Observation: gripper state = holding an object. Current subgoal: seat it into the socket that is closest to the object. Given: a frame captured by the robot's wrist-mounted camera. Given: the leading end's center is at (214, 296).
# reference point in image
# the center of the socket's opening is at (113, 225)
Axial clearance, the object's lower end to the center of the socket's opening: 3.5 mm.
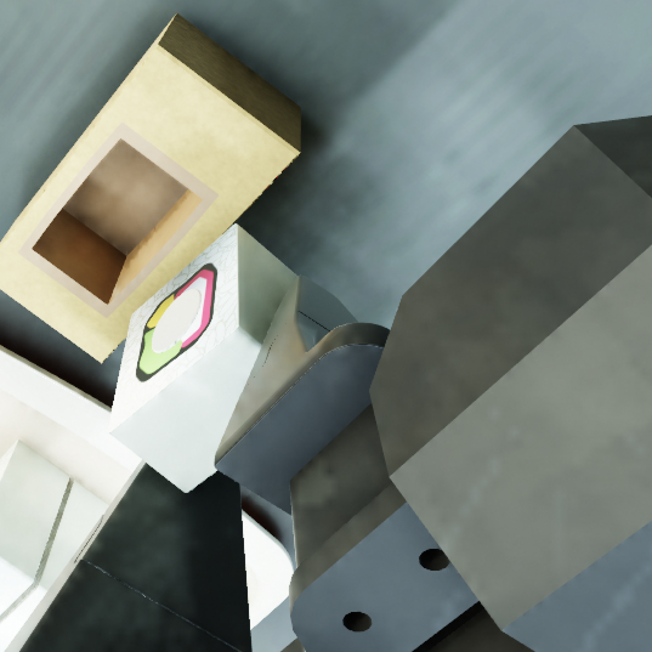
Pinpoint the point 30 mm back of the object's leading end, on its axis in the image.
(210, 387)
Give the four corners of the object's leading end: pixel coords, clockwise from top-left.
(131, 314), (237, 221), (302, 277), (194, 366)
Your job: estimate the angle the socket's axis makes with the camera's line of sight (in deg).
34°
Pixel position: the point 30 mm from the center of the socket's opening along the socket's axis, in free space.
(79, 300)
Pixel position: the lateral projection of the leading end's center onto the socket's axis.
(110, 232)
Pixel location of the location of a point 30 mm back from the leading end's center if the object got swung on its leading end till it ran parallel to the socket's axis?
(198, 386)
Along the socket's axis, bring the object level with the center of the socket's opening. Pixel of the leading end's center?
(216, 287)
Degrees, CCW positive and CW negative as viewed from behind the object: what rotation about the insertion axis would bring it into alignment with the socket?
6°
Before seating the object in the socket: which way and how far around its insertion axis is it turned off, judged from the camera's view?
clockwise 6°
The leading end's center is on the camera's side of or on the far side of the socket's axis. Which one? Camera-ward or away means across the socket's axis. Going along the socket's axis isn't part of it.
far side
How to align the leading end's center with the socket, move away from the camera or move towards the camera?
towards
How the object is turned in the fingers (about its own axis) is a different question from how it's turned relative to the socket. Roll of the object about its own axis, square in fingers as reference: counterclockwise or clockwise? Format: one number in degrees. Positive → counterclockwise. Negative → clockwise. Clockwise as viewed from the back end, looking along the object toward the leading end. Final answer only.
-8
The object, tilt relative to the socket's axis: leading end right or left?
left
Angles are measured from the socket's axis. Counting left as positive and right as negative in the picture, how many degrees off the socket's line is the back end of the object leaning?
-5°
